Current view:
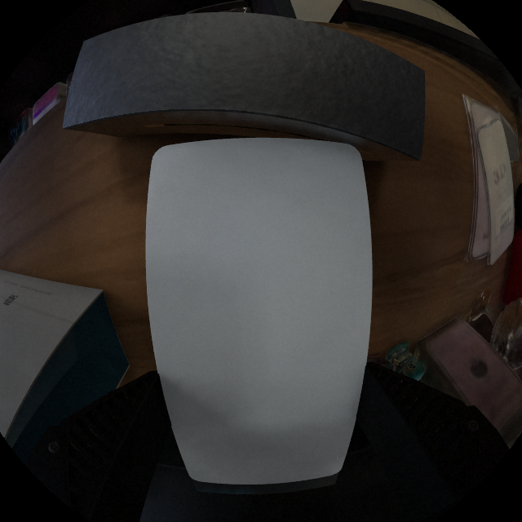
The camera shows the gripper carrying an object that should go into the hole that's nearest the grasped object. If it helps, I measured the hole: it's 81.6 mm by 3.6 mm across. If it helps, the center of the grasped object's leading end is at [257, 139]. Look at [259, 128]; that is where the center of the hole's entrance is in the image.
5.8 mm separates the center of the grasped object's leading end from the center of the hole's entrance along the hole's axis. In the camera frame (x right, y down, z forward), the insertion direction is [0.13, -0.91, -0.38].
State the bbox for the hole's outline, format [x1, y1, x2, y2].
[162, 124, 354, 148]
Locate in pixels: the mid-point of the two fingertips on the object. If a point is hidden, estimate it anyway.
[262, 380]
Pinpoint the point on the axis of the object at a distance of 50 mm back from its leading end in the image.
[260, 276]
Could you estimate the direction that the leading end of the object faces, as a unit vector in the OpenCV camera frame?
[-0.03, -1.00, 0.00]
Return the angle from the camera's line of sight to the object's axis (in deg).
57°
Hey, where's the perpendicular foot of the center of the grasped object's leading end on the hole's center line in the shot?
[258, 142]
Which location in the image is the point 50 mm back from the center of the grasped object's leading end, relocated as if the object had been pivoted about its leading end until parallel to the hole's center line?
[242, 262]
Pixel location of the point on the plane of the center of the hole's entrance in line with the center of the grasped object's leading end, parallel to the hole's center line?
[259, 124]
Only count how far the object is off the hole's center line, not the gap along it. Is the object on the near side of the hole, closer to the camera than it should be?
Yes
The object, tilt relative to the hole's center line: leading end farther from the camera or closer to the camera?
Farther
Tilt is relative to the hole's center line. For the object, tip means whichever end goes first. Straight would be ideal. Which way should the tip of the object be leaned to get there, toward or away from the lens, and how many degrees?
Toward the lens, 23°
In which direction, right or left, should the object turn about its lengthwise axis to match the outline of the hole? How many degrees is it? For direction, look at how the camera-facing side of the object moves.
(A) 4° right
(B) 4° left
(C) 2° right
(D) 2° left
C
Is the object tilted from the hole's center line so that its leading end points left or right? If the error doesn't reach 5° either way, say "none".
Left
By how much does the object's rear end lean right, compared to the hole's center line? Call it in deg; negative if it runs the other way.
+7
